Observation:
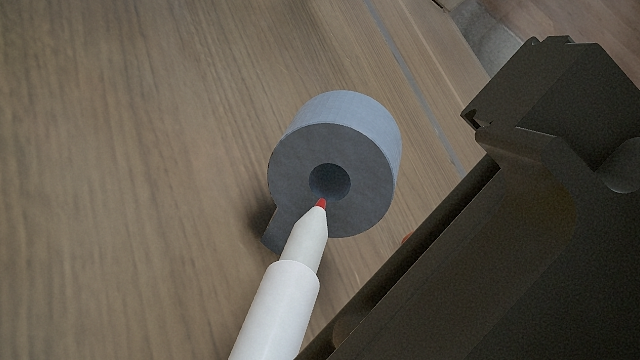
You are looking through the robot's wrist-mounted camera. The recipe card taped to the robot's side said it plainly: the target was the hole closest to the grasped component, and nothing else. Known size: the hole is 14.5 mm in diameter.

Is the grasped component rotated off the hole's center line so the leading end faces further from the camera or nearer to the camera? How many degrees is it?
nearer, 10.5°
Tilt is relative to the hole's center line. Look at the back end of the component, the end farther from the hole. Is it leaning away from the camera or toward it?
Away
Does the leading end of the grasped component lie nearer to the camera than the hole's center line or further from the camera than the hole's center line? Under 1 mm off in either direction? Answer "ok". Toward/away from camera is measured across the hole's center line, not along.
ok
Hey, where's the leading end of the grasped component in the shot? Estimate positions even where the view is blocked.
(322, 199)
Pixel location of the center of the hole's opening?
(329, 182)
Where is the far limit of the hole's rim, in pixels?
(322, 200)
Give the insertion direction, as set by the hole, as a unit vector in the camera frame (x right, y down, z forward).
[0.18, -0.42, 0.89]
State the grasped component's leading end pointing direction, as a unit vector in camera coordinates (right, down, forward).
[0.23, -0.57, 0.79]
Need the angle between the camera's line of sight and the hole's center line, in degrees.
27.3°
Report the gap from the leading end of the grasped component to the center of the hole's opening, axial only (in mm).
12.2 mm
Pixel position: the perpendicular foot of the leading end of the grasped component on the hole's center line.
(323, 198)
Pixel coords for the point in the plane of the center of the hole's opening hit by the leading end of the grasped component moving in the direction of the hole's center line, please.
(329, 183)
